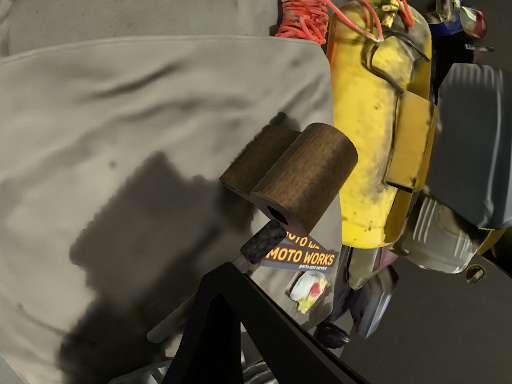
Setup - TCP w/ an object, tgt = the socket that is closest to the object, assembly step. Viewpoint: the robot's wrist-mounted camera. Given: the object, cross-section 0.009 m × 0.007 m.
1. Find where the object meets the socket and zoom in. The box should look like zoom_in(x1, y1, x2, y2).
zoom_in(200, 170, 330, 300)
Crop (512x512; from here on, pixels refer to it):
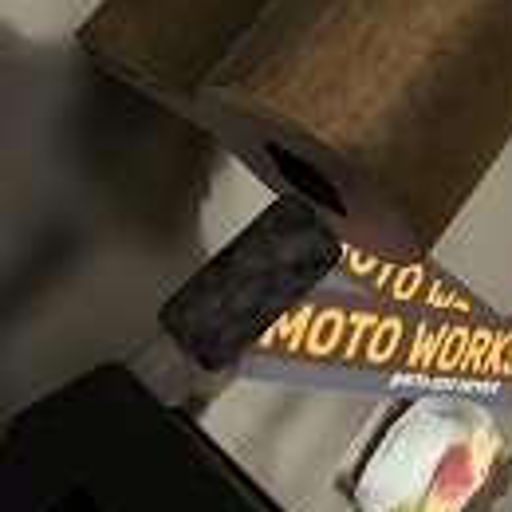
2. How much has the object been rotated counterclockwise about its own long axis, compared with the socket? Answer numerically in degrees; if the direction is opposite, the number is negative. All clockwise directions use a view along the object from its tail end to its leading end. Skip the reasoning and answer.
6
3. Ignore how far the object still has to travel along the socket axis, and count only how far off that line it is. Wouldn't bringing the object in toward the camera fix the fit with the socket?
No
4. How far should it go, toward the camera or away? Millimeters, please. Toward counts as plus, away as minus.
-9.6 mm
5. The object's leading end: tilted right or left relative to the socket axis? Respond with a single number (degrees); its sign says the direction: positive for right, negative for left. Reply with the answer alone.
8
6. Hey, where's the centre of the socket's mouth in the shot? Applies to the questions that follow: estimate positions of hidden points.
[306, 180]
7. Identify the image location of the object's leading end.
[320, 218]
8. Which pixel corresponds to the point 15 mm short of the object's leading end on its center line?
[216, 316]
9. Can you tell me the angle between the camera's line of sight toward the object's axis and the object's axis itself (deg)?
85
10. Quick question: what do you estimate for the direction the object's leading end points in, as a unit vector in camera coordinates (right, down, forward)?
[0.73, -0.67, 0.11]
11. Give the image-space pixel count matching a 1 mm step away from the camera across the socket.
2.2
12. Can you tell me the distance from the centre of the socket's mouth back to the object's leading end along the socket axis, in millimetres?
4.9
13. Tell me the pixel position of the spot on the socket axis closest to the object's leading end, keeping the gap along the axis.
[280, 212]
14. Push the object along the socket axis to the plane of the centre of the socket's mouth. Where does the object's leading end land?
[348, 183]
